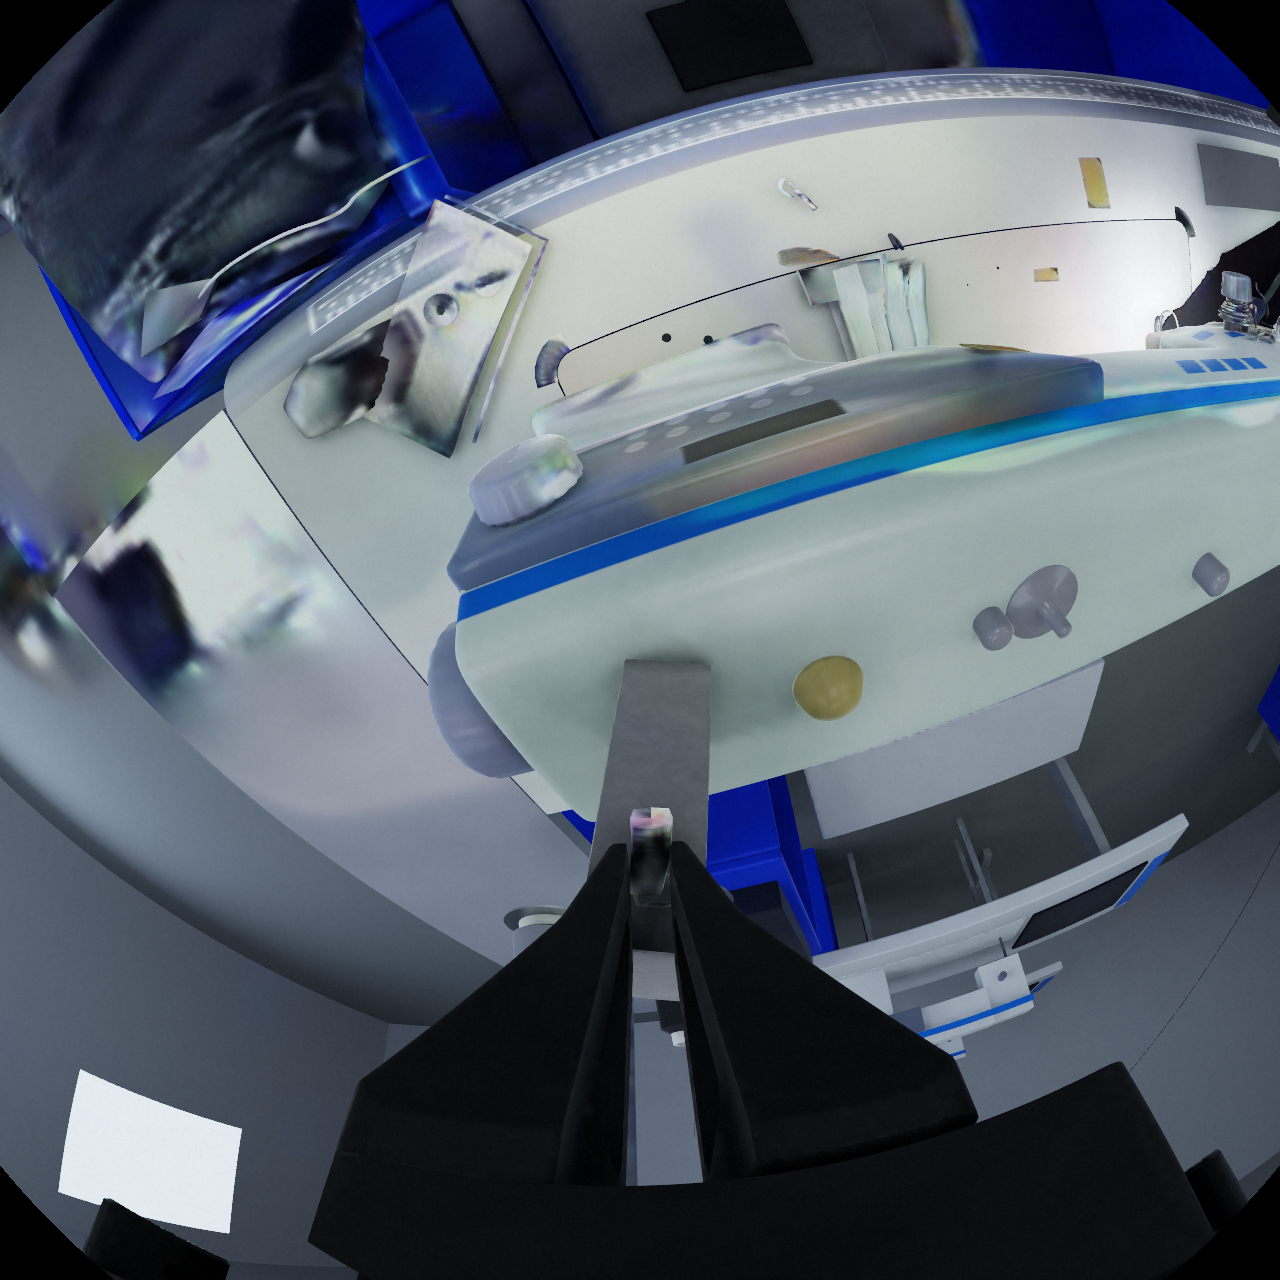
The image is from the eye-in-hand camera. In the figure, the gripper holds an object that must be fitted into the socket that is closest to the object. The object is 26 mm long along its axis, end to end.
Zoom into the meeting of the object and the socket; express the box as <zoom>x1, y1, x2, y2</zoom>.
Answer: <zoom>590, 790, 710, 910</zoom>
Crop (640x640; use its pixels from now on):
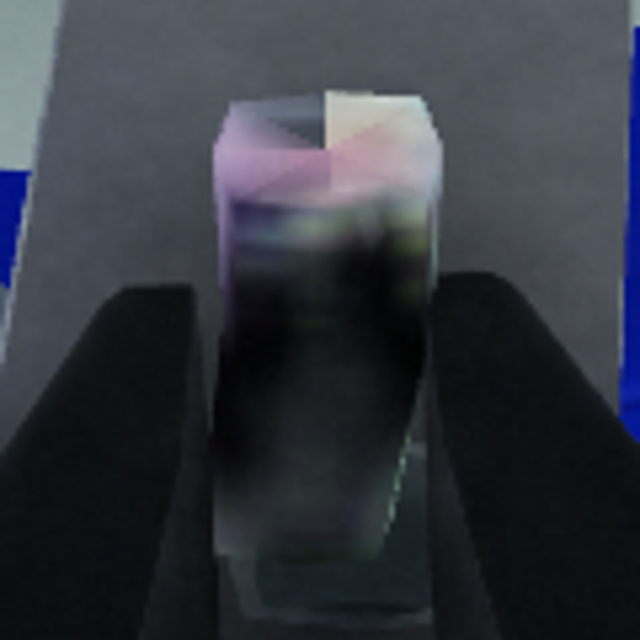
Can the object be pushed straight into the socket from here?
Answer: No. Swing the object's back end 3° to the near side, pivoting on its leading end. Shift the object 3.3 mm right. Then slide it straight in.
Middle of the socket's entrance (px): [378, 533]
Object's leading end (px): [297, 515]
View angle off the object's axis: 29°
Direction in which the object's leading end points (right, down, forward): [-0.03, 0.80, 0.60]
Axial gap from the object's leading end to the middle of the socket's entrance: 0.9 mm
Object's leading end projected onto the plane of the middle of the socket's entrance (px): [297, 524]
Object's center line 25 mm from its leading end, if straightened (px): [328, 200]
